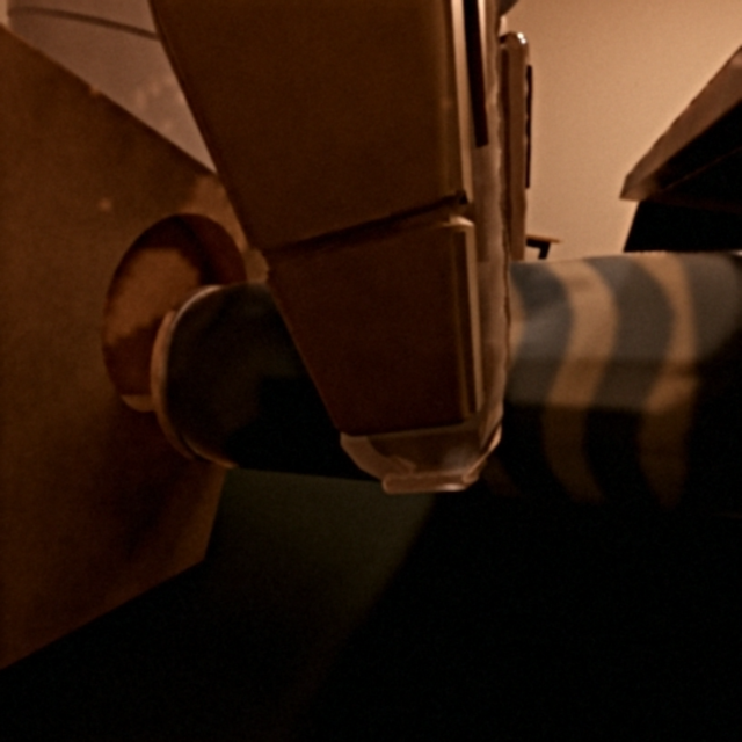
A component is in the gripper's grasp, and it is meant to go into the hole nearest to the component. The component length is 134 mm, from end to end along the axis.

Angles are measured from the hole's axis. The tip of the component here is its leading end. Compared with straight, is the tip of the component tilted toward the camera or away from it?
The tip is tilted 5° away from the camera.
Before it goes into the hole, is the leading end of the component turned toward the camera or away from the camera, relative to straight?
away
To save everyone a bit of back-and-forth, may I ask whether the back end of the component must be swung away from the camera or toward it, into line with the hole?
Away
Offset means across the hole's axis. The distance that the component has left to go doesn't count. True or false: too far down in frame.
True
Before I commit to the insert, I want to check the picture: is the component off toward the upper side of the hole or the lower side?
It's off toward the lower side in the picture.
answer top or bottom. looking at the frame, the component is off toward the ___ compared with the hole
bottom
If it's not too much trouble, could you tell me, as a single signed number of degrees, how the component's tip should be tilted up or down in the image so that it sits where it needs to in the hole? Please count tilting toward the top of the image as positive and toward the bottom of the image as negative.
+14°
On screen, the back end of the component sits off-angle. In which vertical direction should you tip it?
Down
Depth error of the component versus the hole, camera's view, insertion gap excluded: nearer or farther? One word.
farther
